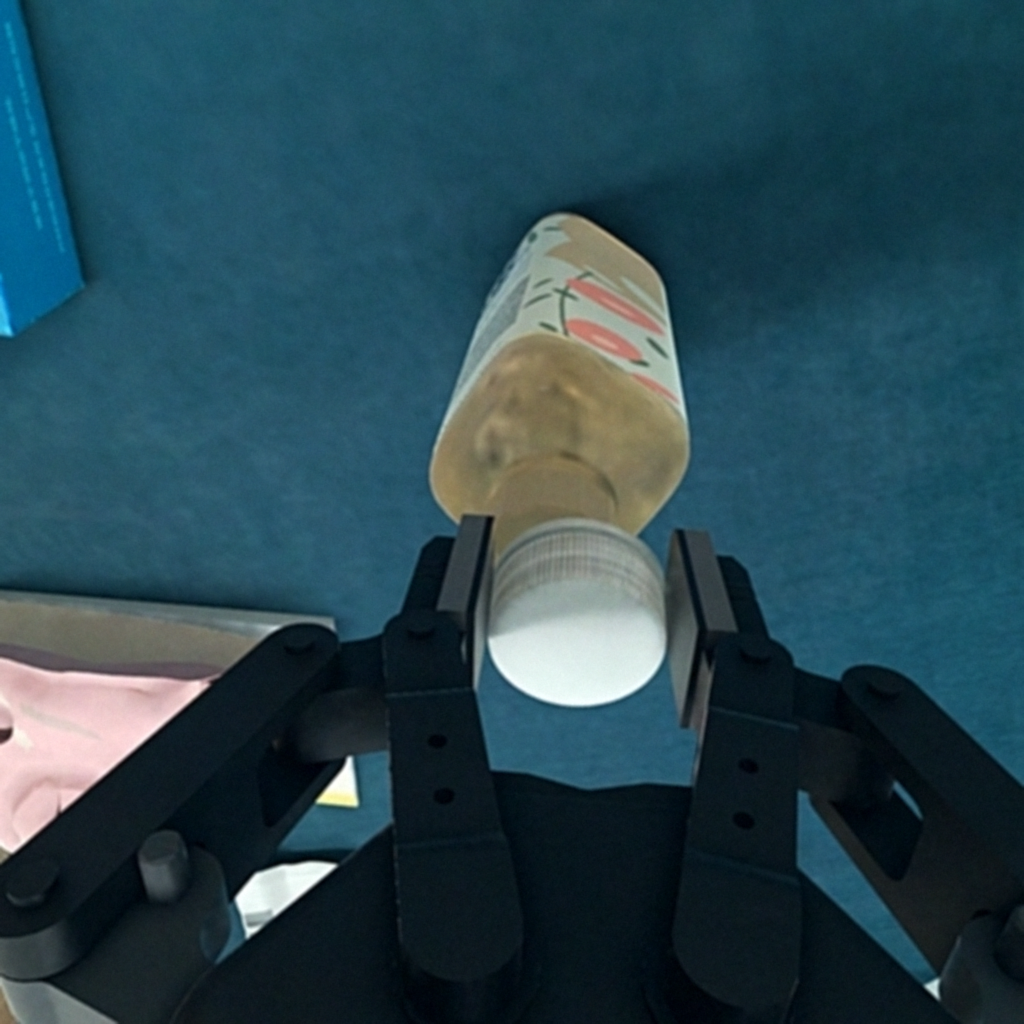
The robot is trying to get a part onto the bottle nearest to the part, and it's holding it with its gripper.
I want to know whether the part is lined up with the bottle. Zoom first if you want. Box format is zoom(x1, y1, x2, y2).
zoom(420, 420, 730, 730)
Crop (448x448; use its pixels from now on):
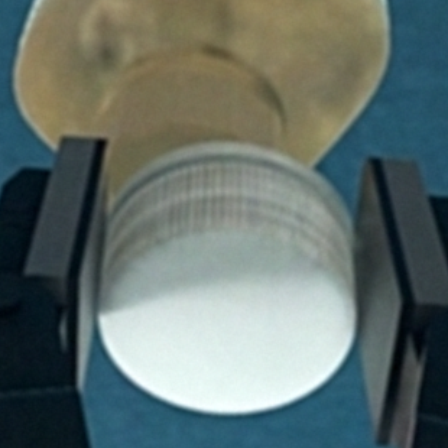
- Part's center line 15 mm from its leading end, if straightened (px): (224, 307)
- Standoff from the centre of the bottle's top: 3 mm
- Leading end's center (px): (227, 242)
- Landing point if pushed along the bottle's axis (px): (227, 230)

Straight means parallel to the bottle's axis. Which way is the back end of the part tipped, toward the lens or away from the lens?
Away from the lens

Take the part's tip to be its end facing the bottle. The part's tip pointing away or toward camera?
toward
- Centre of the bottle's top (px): (182, 210)
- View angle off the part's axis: 40°
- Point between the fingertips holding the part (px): (231, 223)
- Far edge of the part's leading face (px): (219, 332)

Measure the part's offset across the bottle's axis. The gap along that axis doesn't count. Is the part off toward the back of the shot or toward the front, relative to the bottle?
Toward the back

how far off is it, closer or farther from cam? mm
farther, 3 mm
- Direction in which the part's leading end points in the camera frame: [0.07, -0.57, 0.82]
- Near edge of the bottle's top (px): (188, 121)
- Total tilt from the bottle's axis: 2°
